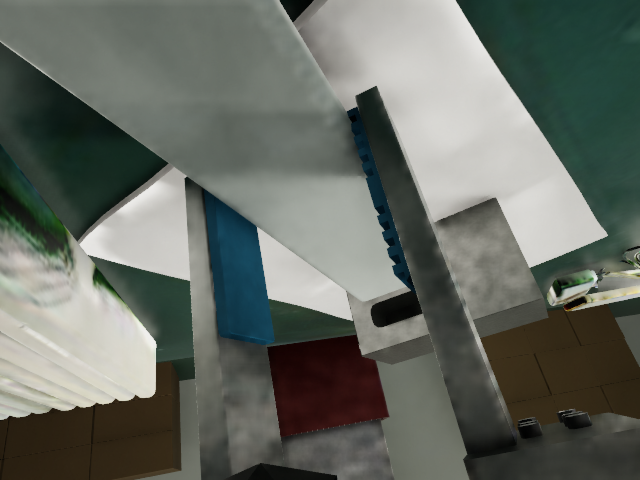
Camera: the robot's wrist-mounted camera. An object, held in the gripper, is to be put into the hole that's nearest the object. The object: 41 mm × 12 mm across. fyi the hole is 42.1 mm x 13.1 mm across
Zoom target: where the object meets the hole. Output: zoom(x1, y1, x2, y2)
zoom(170, 70, 520, 420)
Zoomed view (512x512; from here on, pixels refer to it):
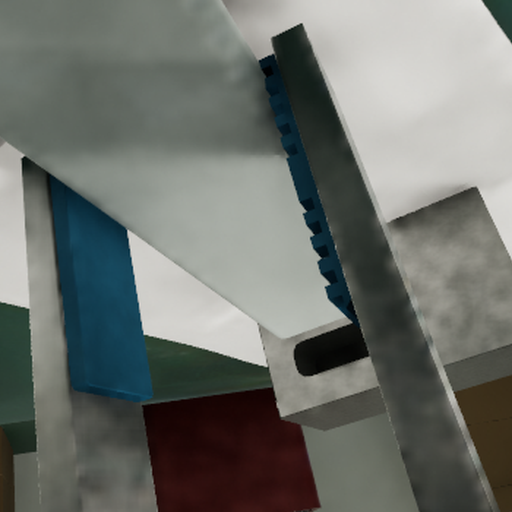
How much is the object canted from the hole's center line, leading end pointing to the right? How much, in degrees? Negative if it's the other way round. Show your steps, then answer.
Leading end at [329, 304]
50 mm back along its center line: [274, 246]
If it were straight, that would be at [263, 253]
The difference has a component of 11.4 px to the right
At about 3.62 px/mm, that's 11.4 / 3.62 = 3.1 mm
Its back end leans asin(3.1 / 50) = 4° that way, so its leading end points to the left
So: -4
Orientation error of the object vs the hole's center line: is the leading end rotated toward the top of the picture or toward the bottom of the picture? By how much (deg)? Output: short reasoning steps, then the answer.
Leading end at [329, 304]
50 mm back along its center line: [274, 246]
If it were straight, that would be at [263, 253]
The difference has a component of 5.0 px toward the top of the picture
At about 3.61 px/mm, that's 5.0 / 3.61 = 1.4 mm
Its back end leans asin(1.4 / 50) = 2° that way, so its leading end points toward the bottom of the picture
So: 2 deg down
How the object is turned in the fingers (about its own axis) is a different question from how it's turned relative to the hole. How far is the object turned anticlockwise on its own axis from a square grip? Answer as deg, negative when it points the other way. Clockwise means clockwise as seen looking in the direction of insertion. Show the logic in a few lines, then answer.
Across its leading end, its midline runs from [271, 325] to [390, 281]
Square in the fingers, that would run from [271, 323] to [390, 283]
So it's rolled about 2° anticlockwise
So: 2
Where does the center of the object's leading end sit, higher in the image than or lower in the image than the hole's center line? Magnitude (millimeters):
8.3 mm higher
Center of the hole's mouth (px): [349, 343]
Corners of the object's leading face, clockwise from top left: [267, 309], [383, 264], [396, 298], [276, 342]
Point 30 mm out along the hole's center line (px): [319, 322]
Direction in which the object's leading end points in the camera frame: [0.43, 0.37, 0.82]
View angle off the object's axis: 24 deg
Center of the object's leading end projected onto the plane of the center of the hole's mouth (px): [349, 319]
